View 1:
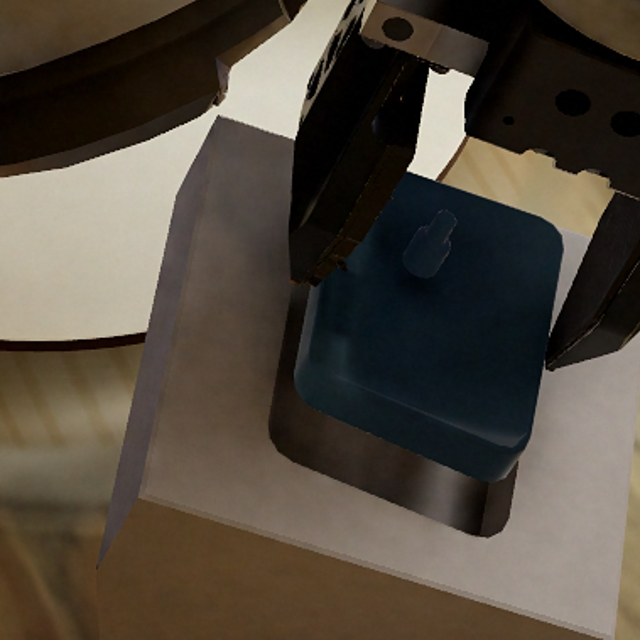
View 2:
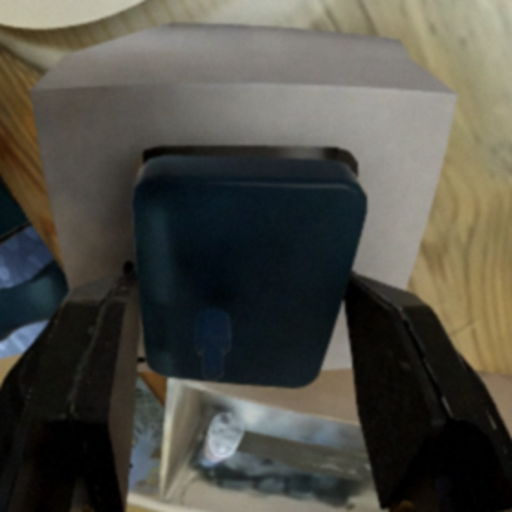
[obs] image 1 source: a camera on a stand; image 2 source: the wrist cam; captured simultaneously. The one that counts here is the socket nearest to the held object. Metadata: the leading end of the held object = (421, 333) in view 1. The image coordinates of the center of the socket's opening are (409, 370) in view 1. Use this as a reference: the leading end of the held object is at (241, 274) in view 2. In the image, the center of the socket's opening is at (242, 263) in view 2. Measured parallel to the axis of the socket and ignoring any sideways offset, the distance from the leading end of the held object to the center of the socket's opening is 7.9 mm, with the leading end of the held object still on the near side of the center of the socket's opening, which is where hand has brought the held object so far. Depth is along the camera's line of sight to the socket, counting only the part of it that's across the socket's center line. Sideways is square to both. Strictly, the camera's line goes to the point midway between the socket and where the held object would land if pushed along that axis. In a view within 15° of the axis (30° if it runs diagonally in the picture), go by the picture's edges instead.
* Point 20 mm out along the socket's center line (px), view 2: (248, 321)
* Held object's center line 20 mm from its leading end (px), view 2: (247, 335)
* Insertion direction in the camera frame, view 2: [0.03, -0.55, 0.83]
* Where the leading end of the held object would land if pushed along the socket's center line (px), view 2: (239, 253)
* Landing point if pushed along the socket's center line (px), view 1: (407, 355)

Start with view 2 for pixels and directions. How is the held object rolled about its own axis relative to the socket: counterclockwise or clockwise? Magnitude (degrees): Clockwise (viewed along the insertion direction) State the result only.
Clockwise, 1°

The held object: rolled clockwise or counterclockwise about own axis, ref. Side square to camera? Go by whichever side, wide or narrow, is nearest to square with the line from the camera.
Clockwise

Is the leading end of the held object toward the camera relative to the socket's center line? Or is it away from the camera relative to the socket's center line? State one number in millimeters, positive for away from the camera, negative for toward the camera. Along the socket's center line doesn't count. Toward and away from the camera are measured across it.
-3

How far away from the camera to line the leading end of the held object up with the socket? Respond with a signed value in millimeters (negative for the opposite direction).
3

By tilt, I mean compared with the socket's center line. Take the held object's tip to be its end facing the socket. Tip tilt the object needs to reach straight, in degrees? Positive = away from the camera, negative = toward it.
-3°

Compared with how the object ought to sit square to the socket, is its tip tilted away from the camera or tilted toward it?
Away from the camera

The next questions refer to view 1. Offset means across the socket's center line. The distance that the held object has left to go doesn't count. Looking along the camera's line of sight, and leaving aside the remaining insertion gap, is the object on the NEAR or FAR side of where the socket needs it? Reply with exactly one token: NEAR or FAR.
FAR

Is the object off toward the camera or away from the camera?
away from the camera
